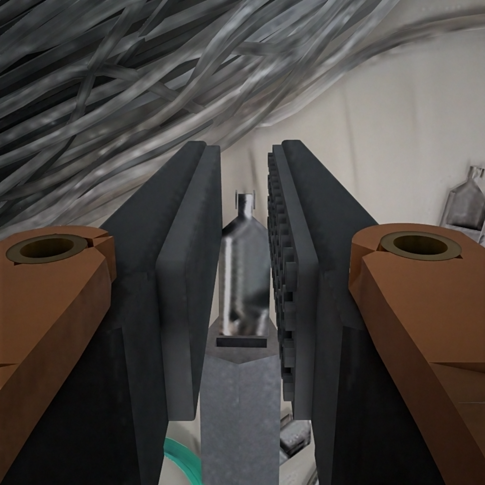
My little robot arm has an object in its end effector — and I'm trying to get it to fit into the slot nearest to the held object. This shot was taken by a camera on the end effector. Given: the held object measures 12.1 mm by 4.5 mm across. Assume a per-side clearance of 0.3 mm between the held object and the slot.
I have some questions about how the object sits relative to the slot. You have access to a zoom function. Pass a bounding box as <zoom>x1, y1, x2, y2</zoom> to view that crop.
<zoom>100, 130, 330, 360</zoom>
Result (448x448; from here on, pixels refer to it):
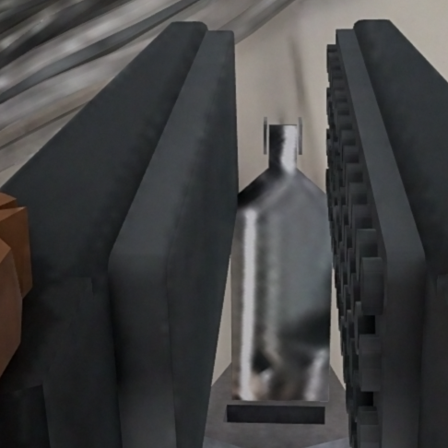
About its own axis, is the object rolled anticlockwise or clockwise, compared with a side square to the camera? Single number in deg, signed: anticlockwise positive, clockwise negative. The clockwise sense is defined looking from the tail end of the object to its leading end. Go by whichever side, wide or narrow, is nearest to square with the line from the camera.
1
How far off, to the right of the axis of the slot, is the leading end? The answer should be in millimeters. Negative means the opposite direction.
0.7
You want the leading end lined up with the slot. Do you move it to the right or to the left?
Left
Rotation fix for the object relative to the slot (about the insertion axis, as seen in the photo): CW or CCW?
CW
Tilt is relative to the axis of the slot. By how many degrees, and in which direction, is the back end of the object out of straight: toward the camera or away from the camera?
4°, toward the camera
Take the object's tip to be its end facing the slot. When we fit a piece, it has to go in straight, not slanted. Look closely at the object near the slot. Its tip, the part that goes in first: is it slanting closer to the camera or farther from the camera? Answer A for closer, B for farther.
B
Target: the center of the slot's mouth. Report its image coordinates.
(274, 414)
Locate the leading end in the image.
(280, 392)
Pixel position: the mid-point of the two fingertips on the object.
(281, 120)
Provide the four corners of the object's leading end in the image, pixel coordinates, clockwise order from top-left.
(233, 383), (327, 384), (328, 401), (231, 401)
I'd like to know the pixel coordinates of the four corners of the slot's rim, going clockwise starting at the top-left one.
(226, 404), (325, 406), (325, 424), (222, 422)
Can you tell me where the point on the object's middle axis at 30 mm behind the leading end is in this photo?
(282, 163)
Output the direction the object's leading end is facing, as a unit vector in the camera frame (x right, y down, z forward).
[-0.01, 0.95, 0.31]
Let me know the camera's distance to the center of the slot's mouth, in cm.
12.3 cm
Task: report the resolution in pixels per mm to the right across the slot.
7.9
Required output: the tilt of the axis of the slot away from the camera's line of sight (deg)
64°
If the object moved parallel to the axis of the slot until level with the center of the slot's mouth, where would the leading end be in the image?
(280, 412)
